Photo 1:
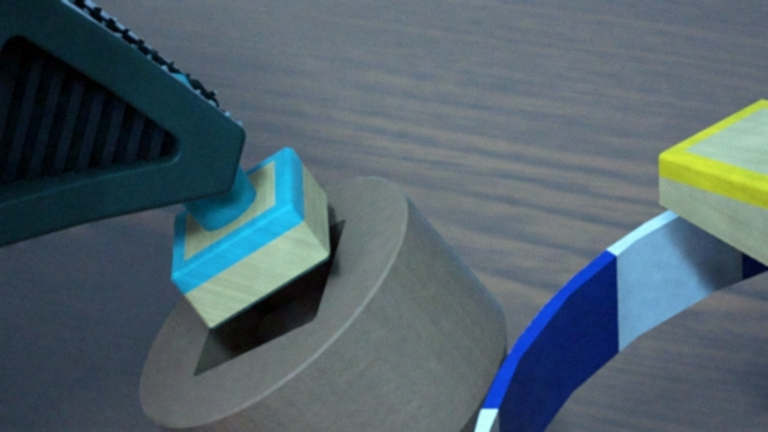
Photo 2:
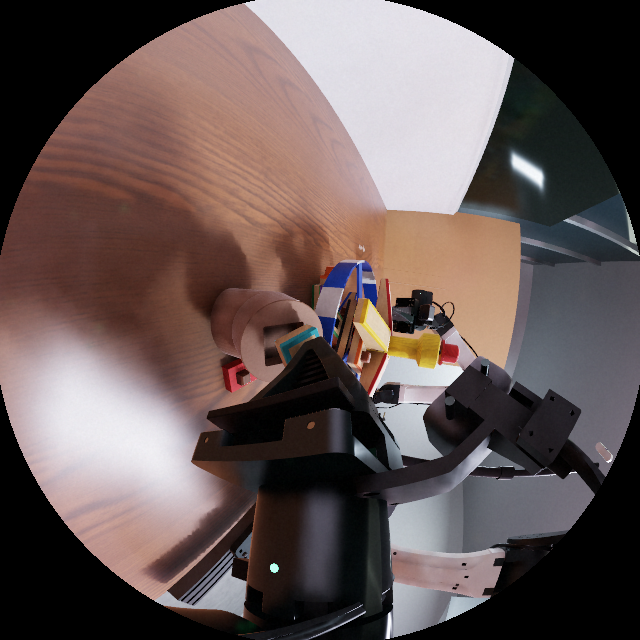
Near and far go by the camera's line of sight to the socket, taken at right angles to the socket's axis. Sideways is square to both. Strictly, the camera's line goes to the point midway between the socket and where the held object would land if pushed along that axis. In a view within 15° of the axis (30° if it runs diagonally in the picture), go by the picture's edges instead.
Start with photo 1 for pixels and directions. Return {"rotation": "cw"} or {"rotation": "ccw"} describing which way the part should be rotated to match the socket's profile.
{"rotation": "cw"}
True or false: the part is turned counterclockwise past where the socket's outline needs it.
True
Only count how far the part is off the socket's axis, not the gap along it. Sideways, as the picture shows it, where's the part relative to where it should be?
Too far right
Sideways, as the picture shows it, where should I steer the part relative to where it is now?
Further left
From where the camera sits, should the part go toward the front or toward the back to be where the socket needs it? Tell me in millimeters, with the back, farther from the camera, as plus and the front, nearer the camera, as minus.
+5 mm
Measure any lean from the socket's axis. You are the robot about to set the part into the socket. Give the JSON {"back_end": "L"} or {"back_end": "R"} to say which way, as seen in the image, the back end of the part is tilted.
{"back_end": "R"}
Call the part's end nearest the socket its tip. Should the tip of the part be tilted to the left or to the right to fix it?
The tip should be tilted to the right.
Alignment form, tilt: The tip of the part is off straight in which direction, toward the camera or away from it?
The tip is off straight by 2° toward the camera.
